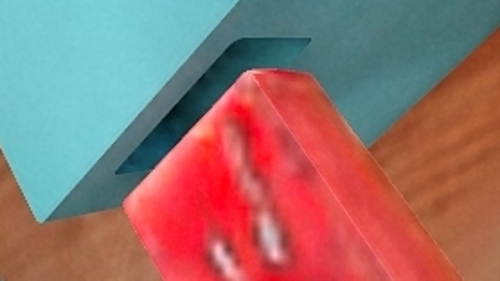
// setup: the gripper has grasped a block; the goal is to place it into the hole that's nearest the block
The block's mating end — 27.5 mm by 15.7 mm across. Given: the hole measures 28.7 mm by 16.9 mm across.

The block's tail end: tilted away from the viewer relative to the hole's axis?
no
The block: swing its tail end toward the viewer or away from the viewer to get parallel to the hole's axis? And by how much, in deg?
2.5 degrees away
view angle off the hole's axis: 68.3 degrees
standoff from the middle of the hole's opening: 3.8 mm
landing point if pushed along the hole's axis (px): [201, 112]
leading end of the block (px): [215, 134]
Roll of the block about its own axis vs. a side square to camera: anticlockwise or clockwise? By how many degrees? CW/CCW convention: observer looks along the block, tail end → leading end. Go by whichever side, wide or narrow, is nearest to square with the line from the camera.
31.2 degrees anticlockwise
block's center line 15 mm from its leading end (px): [275, 226]
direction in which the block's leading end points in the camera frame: [-0.54, -0.72, 0.43]
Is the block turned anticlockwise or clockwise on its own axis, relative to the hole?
clockwise
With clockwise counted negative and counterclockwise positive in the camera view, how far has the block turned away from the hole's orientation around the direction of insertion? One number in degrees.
-4.8°
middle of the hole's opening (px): [213, 106]
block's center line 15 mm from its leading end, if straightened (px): [273, 229]
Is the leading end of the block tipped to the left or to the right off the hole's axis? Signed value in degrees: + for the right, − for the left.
-1.3
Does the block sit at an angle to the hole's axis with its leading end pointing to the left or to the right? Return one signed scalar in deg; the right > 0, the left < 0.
-1.3
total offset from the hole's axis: 1.8 mm
